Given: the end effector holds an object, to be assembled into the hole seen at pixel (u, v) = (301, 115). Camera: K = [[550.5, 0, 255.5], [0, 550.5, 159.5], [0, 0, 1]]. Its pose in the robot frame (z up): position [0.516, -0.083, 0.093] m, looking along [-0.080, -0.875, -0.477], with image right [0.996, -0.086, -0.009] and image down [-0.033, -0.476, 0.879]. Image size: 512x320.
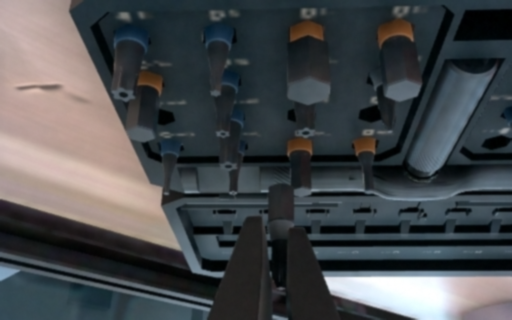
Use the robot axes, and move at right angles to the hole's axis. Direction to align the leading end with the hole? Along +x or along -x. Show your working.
Move right ≈ 5.5 mm, along [1.00, -0.02, 0.00]
Move to the far side ≈ -8.8 mm, along [-0.02, -1.00, 0.00]
x: 5.5 × 1.0 + -8.8 × -0.02 = 5.7 mm
So: +x

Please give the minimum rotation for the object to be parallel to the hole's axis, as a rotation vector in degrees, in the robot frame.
[0, 1, 0]

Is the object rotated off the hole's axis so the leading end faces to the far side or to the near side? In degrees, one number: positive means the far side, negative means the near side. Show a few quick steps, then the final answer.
Leading end at (281, 188)
20 mm back along its center line: (281, 264)
If it were straight, that would be at (282, 264)
The difference has a component of 0.0 px to the far side
At about 1.32 px/mm, that's 0.0 / 1.32 = 0.0 mm
Its back end leans asin(0.0 / 20) = 0° that way
So: 0

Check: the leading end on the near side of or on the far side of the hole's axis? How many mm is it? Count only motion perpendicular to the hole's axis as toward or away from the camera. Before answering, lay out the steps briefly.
Leading end at (281, 188), hole at (301, 115)
Gap along the axis ≈ 16.0 mm
Pushed straight in, it lands at (280, 133)
Its miss has a component of 18.2 px to the far side
Scale that way ≈ 2.06 px/mm
Offset = 18.2 / 2.06 = 8.8 mm
So: Far side, 8.8 mm

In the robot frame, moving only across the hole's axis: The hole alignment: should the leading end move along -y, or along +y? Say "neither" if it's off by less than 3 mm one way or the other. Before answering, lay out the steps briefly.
Move right ≈ 5.5 mm, along [1.00, -0.02, 0.00]
Move to the far side ≈ -8.8 mm, along [-0.02, -1.00, 0.00]
y: 5.5 × -0.02 + -8.8 × -1.0 = 8.7 mm
So: +y

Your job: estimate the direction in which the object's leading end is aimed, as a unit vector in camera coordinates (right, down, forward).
[0.02, -0.88, 0.48]

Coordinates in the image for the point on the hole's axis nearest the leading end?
(303, 171)
